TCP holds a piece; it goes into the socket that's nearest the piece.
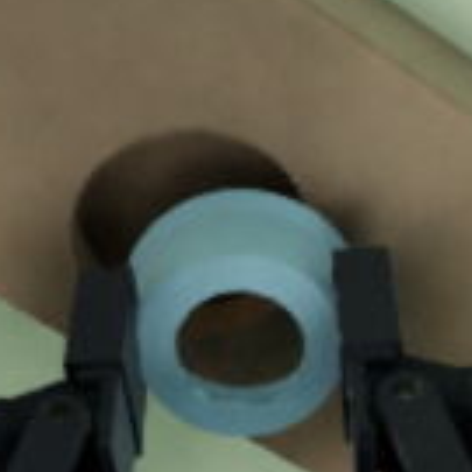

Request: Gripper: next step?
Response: Swing the piece's tail end 5° away from the viewer, pivoting on its leading end. Shift the piece 8.0 mm to the left and 6.2 mm toward the viewer. Then guide it straight in.

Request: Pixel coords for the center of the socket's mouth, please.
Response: (190, 239)

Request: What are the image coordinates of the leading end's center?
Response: (241, 298)

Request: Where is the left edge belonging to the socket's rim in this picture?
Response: (70, 236)

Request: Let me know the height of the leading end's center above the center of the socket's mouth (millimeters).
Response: 6.9

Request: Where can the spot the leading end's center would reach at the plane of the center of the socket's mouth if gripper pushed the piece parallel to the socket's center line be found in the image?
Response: (241, 275)
